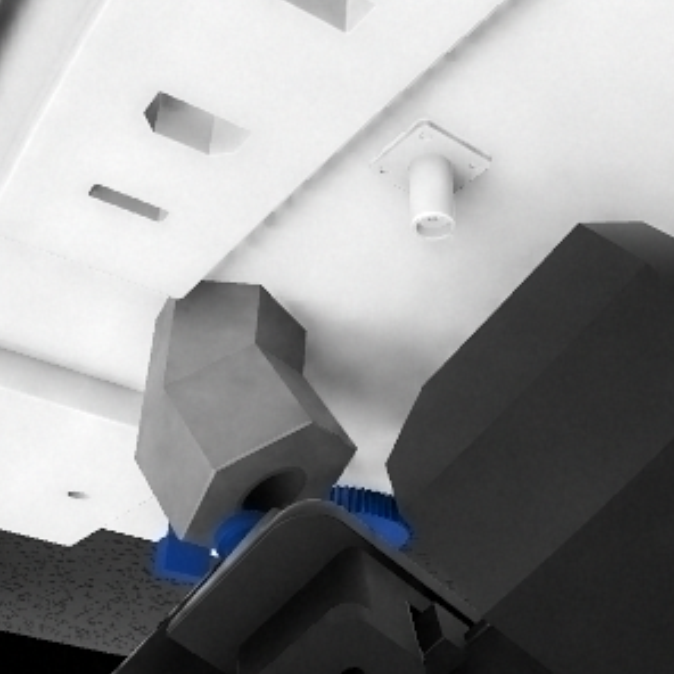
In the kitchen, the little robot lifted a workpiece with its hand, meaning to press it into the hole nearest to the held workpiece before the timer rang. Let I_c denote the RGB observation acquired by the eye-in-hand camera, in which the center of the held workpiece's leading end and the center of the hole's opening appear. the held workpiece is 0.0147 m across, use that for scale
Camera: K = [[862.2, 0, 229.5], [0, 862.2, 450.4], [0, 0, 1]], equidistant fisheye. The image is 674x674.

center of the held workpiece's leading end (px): (244, 533)
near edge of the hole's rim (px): (263, 480)
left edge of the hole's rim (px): (243, 512)
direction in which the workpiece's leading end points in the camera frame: [-0.27, -0.63, 0.73]
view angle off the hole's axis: 62°
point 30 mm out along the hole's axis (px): (337, 596)
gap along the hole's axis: 7 mm
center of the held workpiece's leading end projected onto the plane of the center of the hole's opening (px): (229, 509)

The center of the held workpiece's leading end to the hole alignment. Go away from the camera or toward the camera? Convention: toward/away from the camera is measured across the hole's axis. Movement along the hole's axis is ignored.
away

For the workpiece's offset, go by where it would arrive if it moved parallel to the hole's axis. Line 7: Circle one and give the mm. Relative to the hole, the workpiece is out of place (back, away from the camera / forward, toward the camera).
Forward, toward the camera, 5 mm

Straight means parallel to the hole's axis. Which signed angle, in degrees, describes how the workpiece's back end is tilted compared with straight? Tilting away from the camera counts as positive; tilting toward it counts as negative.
-15°

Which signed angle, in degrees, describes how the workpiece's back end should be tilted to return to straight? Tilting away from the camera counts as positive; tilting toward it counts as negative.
+15°
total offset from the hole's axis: 11 mm
